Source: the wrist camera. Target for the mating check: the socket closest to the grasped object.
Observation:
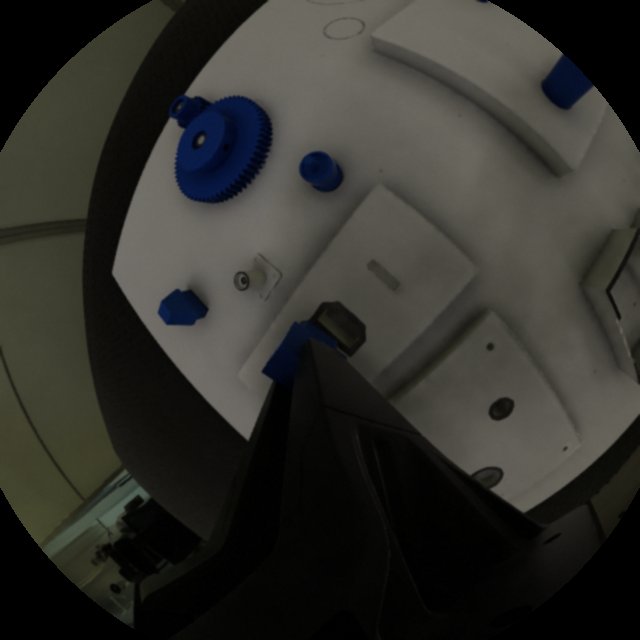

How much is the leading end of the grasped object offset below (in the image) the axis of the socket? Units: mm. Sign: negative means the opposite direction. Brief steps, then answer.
Leading end at (316, 337), socket at (340, 326)
Gap along the axis ≈ 11.9 mm
Pushed straight in, it lands at (326, 328)
Its miss has a component of 3.2 px toward the bottom of the picture
Scale that way ≈ 2.31 px/mm
Offset = 3.2 / 2.31 = 1.4 mm
Answer: 1.4
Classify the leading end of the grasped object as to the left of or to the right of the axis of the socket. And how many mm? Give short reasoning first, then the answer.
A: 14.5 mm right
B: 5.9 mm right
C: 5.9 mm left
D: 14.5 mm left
Leading end at (316, 337), socket at (340, 326)
Gap along the axis ≈ 11.9 mm
Pushed straight in, it lands at (326, 328)
Its miss has a component of 13.8 px left
Scale that way ≈ 2.33 px/mm
Offset = 13.8 / 2.33 = 5.9 mm
Answer: C
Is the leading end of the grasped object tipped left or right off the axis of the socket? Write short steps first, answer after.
Leading end at (316, 337)
10 mm back along its center line: (311, 350)
If it were straight, that would be at (306, 346)
The difference has a component of 4.6 px right
At about 2.77 px/mm, that's 4.6 / 2.77 = 1.7 mm
Its rear end leans asin(1.7 / 10) = 10° that way, so its leading end points left
Answer: left
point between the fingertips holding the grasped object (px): (305, 366)
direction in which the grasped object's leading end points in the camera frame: [0.16, -0.40, 0.90]
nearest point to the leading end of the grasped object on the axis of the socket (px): (332, 335)
